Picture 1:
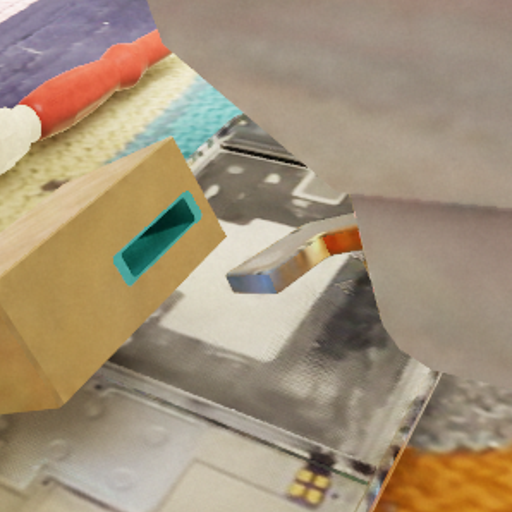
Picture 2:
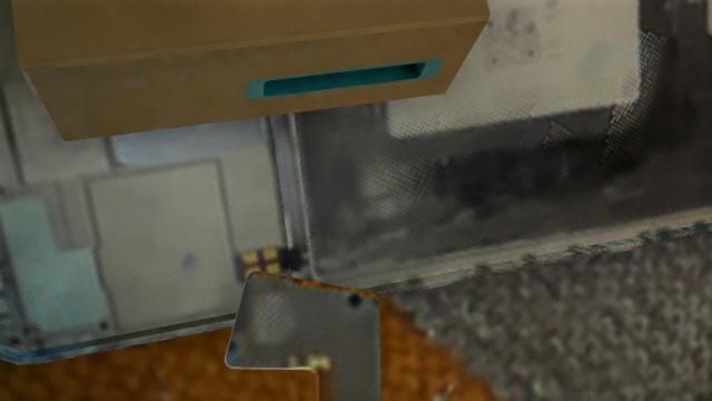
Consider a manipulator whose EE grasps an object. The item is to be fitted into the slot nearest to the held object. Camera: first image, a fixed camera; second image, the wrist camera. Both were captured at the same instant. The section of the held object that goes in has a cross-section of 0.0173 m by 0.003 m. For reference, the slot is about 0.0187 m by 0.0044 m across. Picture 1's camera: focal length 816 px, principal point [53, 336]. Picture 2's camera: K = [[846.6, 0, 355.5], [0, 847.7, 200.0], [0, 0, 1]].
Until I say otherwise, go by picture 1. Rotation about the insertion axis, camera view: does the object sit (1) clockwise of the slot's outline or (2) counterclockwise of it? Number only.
1
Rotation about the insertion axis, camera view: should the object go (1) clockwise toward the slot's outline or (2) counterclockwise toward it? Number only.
2
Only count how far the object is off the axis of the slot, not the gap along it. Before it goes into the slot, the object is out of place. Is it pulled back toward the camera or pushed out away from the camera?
Pulled back
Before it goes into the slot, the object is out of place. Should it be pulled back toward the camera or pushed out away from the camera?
Pushed out
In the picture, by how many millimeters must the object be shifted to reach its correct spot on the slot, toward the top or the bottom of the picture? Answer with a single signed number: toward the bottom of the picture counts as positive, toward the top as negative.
-7.6 mm
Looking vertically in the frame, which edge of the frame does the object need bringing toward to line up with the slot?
The top edge
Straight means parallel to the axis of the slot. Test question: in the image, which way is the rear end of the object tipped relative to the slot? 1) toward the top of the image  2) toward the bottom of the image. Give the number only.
2
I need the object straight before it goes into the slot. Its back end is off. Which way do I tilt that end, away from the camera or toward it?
Away from the camera.
